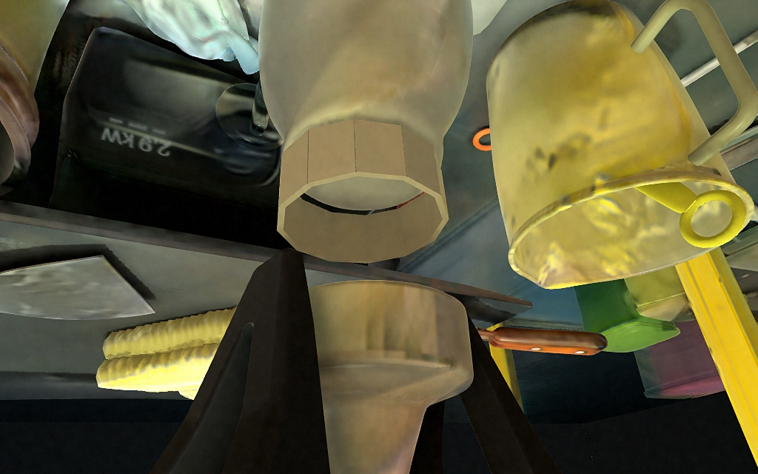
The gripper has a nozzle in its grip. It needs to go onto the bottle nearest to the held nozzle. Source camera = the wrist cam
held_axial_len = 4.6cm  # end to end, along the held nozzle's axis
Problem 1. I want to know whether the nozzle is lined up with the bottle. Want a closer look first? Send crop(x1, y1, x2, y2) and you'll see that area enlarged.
crop(70, 64, 480, 474)
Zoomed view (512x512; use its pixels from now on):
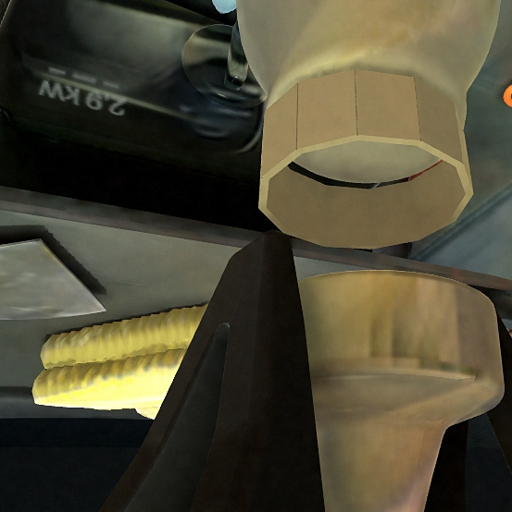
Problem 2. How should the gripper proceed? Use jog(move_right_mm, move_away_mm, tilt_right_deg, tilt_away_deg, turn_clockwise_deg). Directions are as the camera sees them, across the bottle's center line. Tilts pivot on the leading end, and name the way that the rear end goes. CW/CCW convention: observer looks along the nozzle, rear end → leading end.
jog(-0.3, -10.1, 0, 1, 0)
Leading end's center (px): (372, 314)
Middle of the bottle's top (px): (365, 201)
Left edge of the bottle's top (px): (258, 206)
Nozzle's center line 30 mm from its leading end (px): (381, 495)
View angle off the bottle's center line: 59°
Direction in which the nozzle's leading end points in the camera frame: [-0.06, -0.86, 0.51]
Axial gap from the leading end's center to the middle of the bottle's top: 18 mm
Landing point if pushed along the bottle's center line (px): (368, 227)
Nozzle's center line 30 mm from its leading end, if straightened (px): (381, 496)
